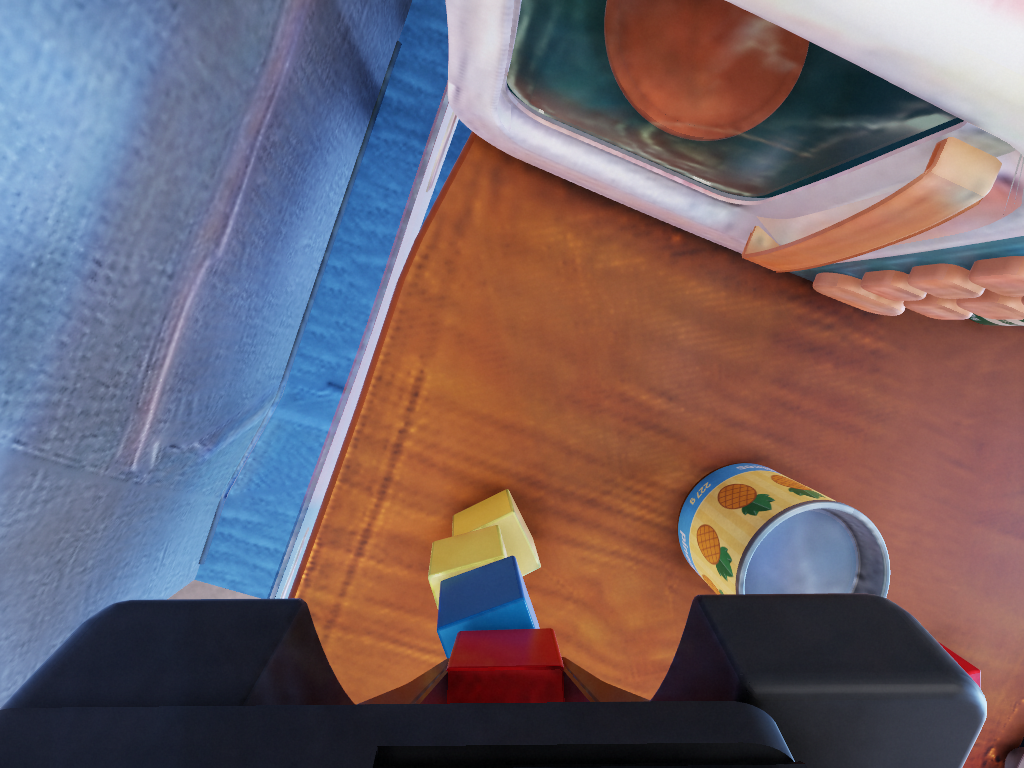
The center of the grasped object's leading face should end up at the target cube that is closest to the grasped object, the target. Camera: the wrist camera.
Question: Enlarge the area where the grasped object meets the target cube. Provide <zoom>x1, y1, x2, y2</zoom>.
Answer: <zoom>390, 528, 630, 768</zoom>
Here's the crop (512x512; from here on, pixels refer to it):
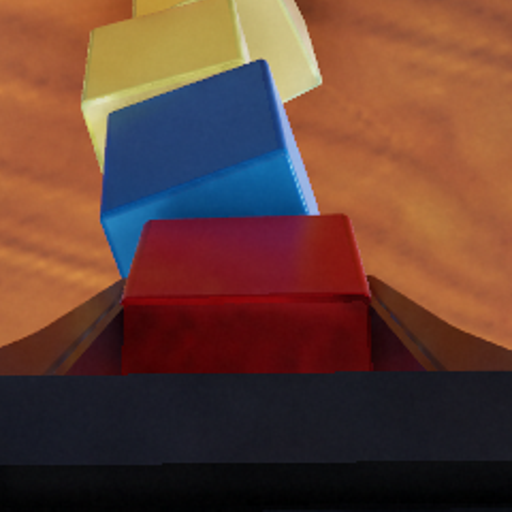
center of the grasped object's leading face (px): (248, 325)
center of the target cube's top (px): (223, 268)
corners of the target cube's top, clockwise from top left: (95, 217), (285, 147), (346, 318), (162, 387)
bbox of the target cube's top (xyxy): [95, 147, 346, 387]
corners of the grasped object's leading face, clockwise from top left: (142, 215), (352, 212), (357, 435), (142, 439)
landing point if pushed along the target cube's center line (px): (243, 291)
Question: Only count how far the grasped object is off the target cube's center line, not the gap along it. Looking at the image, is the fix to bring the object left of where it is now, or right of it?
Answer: The fix is to bring it left.
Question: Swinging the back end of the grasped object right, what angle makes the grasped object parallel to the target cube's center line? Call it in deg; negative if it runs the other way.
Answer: 3
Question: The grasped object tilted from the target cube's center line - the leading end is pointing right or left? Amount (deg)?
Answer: 3 degrees right
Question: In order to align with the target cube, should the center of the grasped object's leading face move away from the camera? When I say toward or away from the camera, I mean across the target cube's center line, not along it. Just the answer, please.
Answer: no
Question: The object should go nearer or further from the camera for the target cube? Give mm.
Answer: Nearer, 4 mm.
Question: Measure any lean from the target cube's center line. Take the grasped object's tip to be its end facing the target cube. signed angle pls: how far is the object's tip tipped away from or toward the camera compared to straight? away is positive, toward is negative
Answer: +16°
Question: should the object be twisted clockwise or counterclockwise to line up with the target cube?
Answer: counterclockwise
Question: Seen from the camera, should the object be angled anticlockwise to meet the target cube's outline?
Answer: Yes
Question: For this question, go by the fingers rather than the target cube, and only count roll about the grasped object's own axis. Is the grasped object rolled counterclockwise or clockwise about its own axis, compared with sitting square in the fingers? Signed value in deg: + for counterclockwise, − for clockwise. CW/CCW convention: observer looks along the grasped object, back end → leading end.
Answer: 0
